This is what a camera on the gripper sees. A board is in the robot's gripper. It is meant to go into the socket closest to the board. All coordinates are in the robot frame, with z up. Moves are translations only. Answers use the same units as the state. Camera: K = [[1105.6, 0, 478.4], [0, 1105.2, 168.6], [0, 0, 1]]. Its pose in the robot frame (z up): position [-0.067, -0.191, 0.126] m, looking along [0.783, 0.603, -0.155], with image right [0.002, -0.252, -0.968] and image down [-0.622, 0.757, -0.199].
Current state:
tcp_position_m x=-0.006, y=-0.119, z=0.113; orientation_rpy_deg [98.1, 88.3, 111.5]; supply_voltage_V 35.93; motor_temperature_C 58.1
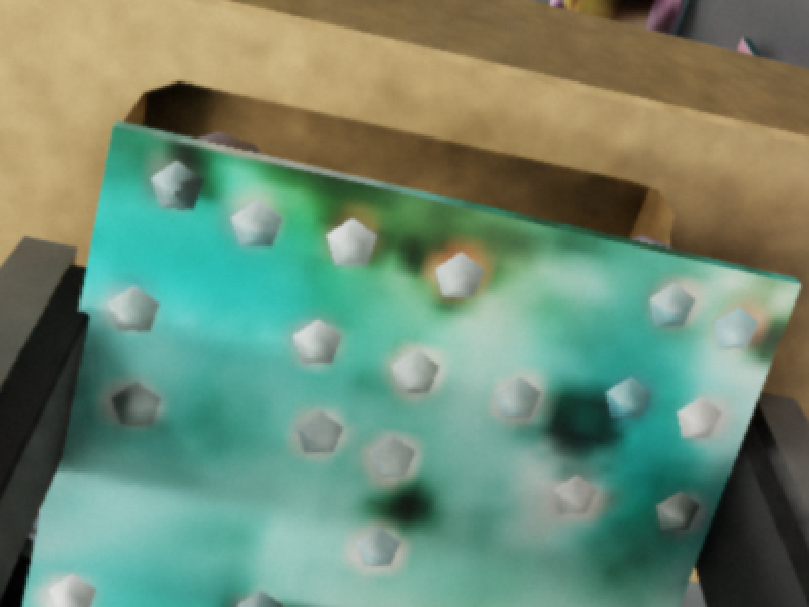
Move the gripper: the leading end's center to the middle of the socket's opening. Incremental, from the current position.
x=0.007, y=0.001, z=0.002
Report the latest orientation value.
[98.1, 88.3, 111.5]
